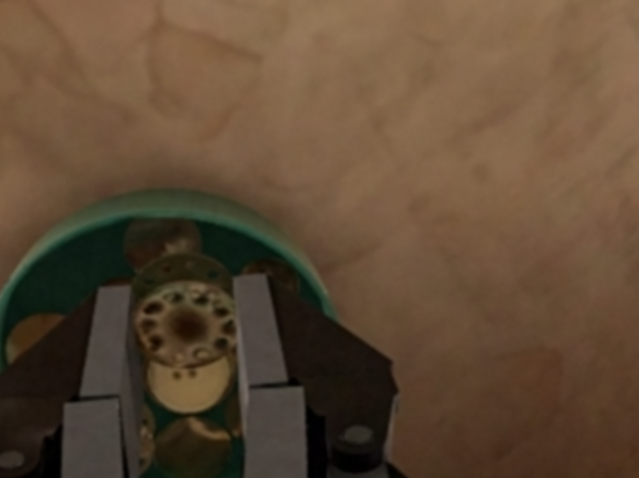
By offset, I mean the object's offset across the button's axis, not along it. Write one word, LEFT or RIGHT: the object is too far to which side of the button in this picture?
RIGHT
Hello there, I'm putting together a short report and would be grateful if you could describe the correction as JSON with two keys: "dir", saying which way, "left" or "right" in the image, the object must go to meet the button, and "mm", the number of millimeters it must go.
{"dir": "left", "mm": 4.4}
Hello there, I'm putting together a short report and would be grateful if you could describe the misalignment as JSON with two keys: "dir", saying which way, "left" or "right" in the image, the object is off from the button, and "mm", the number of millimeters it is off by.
{"dir": "right", "mm": 4.4}
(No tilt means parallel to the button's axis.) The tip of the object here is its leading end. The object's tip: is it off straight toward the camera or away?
Toward, by 12°.
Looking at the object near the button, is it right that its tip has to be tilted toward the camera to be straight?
No
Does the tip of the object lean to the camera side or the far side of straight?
It leans to the camera side, by 12°.
